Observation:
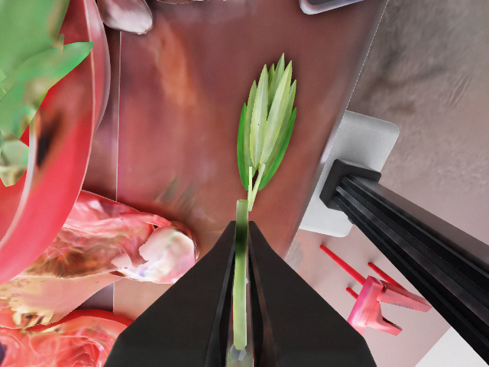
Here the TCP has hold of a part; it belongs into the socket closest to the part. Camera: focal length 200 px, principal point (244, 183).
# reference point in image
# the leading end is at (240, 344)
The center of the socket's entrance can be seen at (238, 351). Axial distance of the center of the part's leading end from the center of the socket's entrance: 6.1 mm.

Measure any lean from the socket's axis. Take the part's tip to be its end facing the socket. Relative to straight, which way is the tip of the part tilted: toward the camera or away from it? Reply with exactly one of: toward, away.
toward
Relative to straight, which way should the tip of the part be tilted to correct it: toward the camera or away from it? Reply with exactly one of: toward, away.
away
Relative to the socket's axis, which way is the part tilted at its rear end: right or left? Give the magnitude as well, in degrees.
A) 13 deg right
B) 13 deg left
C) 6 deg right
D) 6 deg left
B
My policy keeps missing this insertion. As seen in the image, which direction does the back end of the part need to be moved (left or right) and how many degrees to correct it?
Right, 13 degrees
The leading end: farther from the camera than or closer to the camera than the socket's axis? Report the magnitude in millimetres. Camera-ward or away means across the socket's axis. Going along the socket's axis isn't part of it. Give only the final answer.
farther, 0.3 mm
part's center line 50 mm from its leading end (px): (241, 268)
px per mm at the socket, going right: 1.7
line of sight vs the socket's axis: 31 deg
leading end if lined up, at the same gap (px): (239, 344)
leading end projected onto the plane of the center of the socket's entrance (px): (238, 350)
